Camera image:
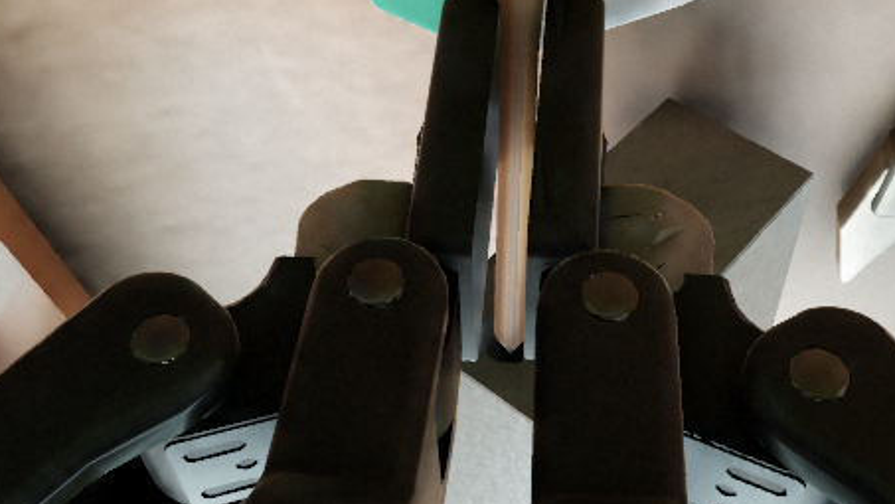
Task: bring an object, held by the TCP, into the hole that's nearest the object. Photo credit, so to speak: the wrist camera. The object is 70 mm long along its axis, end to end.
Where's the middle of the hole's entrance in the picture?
[510, 336]
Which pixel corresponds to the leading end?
[510, 353]
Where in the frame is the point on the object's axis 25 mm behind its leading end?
[513, 224]
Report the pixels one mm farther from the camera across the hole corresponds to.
5.5
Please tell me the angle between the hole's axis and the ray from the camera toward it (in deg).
37
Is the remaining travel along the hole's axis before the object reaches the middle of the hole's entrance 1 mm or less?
yes
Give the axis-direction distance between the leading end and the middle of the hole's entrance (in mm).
0.6
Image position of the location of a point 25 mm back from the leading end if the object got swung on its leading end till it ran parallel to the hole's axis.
[512, 237]
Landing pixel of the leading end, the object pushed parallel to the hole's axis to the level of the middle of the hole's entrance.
[509, 355]
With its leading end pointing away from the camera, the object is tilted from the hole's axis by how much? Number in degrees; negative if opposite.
-6
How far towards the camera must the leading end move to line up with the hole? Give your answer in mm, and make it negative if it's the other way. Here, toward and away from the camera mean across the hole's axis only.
-3.4
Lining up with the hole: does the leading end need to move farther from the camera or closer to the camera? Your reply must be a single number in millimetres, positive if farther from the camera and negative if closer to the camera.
+3.4
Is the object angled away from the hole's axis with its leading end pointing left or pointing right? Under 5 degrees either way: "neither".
neither
